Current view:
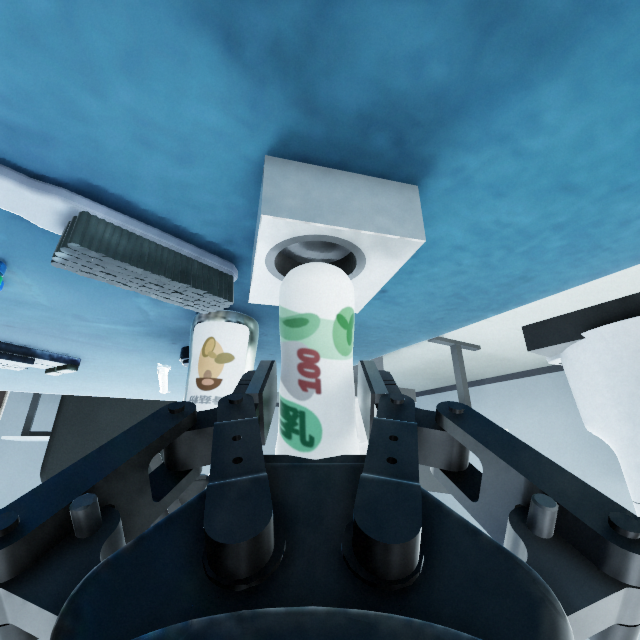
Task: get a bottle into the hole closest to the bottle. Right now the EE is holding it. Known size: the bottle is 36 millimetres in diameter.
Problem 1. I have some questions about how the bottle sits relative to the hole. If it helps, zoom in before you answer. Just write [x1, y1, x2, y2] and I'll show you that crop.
[140, 140, 500, 500]
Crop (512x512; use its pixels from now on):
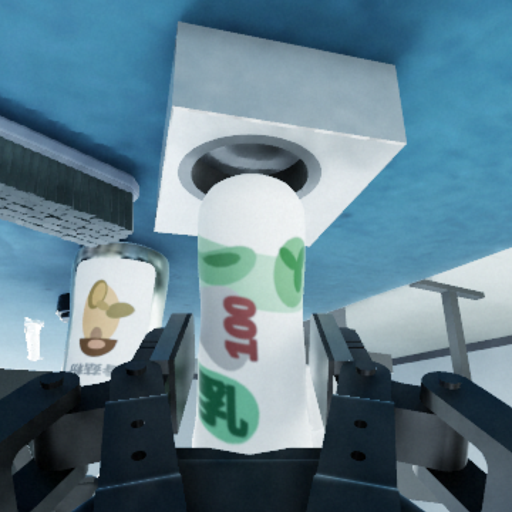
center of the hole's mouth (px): [249, 177]
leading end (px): [251, 184]
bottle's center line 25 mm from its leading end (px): [251, 253]
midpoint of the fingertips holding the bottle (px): [252, 346]
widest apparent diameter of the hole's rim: 117 px
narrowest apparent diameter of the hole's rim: 61 px
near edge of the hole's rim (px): [249, 143]
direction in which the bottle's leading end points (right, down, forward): [-0.01, -0.97, 0.25]
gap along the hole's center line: 2.4 mm
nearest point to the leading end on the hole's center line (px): [249, 183]
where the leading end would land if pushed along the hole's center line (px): [251, 178]
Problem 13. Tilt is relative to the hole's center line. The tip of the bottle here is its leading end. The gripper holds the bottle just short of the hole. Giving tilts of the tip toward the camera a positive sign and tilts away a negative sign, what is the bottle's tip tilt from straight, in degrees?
+7°
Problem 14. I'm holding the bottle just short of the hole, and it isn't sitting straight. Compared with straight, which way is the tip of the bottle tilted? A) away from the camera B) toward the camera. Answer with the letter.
B
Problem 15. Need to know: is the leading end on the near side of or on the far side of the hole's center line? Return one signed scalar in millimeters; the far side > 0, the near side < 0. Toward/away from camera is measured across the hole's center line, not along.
+0.3
